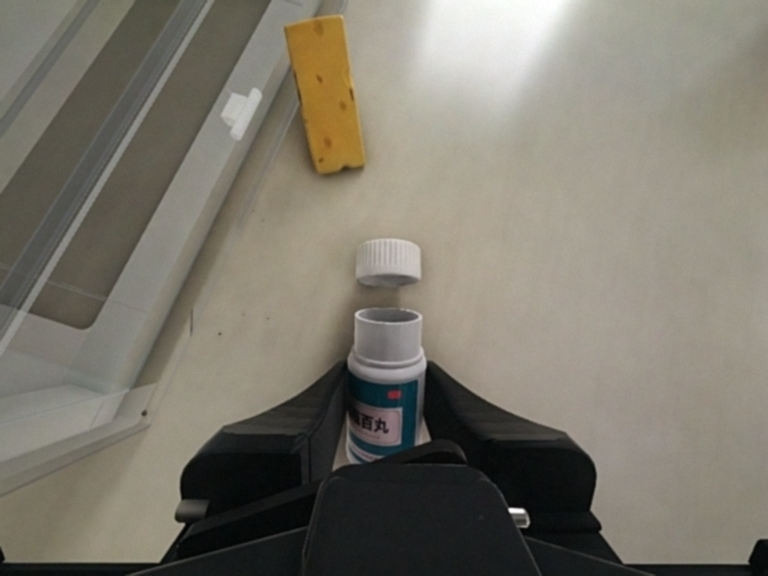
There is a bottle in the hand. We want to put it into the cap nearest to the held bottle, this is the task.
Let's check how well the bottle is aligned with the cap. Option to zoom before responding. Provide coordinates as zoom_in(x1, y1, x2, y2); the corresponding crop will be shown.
zoom_in(220, 160, 590, 530)
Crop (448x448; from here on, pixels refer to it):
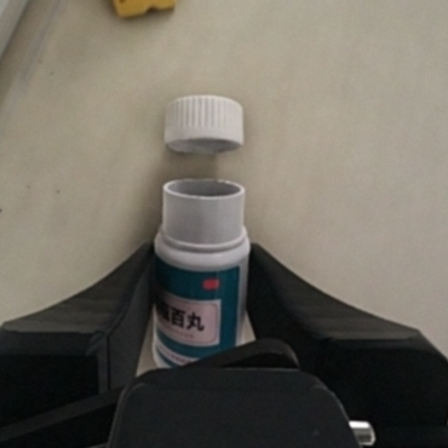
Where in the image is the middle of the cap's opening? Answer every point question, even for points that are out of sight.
(203, 146)
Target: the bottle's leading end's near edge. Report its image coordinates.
(203, 198)
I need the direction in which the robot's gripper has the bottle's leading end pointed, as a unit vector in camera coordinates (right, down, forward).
[0.03, -0.99, -0.12]
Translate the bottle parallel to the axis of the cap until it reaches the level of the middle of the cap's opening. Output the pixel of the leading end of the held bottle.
(204, 136)
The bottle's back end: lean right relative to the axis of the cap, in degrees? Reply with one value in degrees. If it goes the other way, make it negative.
-1
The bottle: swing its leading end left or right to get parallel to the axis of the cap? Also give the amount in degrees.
left, 1 deg
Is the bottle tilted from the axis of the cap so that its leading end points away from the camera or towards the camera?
towards
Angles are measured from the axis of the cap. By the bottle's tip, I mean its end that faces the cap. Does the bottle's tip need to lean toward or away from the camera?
It needs to lean away from the camera.
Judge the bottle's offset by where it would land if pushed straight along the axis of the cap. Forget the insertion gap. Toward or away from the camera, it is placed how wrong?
Too much toward the camera
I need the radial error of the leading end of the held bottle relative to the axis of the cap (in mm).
18.6 mm
